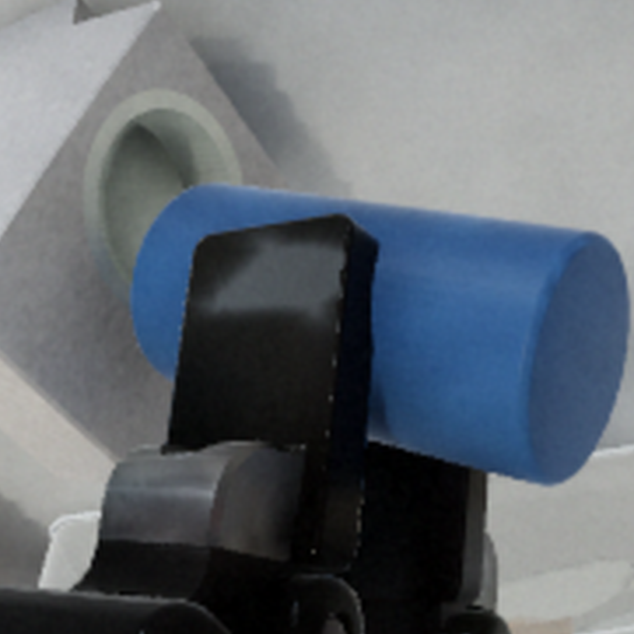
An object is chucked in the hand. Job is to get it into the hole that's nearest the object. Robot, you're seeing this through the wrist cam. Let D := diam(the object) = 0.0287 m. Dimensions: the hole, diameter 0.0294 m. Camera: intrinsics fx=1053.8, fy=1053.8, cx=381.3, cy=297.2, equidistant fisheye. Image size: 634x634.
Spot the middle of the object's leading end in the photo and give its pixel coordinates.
[202, 284]
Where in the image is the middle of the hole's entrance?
[170, 206]
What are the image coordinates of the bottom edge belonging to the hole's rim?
[177, 305]
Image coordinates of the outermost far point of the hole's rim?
[234, 204]
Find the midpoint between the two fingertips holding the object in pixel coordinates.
[355, 287]
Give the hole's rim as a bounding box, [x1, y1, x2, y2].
[98, 108, 234, 304]
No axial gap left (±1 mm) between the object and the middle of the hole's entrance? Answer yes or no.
No
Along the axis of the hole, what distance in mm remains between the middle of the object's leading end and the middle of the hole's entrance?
9 mm
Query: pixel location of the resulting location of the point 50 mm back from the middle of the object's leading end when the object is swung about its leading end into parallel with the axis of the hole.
[532, 274]
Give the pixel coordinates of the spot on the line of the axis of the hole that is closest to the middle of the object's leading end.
[218, 201]
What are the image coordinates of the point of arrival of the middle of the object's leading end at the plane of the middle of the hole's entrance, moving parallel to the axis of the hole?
[155, 286]
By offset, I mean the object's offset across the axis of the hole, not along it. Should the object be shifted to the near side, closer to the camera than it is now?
No
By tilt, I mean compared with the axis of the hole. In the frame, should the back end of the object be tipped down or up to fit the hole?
up
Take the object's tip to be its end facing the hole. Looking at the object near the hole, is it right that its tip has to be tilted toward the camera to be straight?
Yes
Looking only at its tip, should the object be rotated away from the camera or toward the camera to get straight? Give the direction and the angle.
Toward the camera, 2°
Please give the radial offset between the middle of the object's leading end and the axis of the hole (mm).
12 mm
